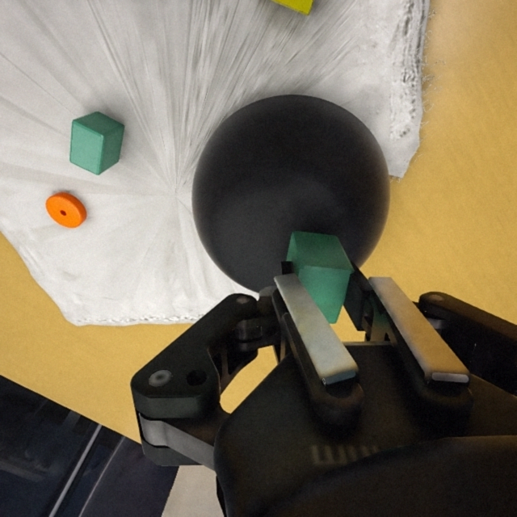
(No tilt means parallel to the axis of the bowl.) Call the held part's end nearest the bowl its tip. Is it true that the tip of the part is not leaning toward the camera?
Yes
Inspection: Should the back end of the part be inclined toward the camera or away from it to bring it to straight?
The back end should be inclined 7° away from the camera.
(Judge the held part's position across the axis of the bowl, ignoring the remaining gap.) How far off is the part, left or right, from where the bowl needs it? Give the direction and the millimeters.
18 mm right
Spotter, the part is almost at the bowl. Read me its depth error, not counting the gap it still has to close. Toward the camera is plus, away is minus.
+2 mm
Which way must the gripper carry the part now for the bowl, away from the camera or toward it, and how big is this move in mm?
Away from the camera, 2 mm.
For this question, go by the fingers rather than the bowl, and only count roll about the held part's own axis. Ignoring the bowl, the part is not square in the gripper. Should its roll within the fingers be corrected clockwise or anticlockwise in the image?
Anticlockwise
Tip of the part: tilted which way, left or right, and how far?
8° to the left
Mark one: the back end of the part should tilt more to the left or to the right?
left
